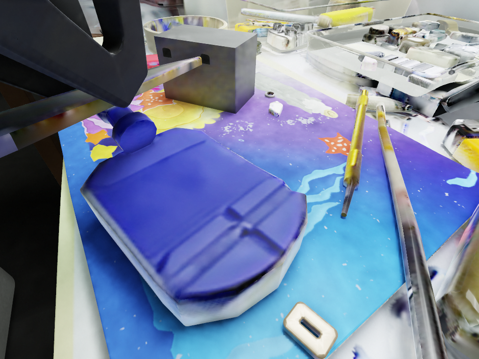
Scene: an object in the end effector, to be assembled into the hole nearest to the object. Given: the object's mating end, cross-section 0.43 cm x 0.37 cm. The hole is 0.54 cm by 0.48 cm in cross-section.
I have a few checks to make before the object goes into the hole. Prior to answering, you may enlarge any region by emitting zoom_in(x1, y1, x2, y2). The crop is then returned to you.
zoom_in(160, 0, 260, 100)
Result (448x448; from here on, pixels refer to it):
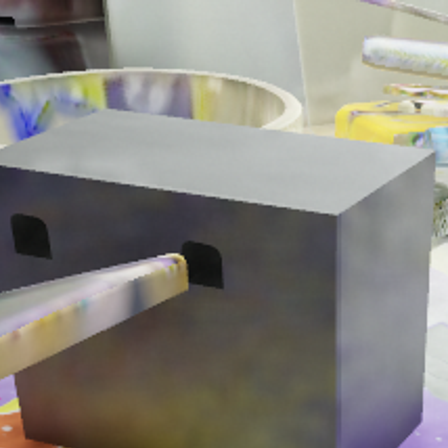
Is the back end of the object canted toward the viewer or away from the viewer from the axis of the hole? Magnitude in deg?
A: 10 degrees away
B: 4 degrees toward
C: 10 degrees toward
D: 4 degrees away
C
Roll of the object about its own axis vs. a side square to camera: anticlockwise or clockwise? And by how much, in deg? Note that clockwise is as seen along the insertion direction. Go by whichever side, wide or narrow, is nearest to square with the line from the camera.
clockwise, 21 degrees
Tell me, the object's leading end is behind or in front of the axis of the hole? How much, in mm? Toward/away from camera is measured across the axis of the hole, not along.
in front, 4.9 mm
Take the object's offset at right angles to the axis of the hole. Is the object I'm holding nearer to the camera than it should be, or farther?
It's nearer than it should be.
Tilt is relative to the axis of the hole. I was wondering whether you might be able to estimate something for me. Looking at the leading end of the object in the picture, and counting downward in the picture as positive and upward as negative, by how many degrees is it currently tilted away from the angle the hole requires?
+4°
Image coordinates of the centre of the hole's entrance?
(202, 264)
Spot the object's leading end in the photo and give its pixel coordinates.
(180, 269)
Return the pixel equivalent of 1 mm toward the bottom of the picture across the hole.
9.4
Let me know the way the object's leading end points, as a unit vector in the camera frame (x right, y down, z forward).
[0.30, -0.52, 0.80]
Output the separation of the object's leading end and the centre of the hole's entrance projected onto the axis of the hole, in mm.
11.0 mm
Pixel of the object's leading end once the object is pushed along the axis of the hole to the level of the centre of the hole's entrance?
(228, 240)
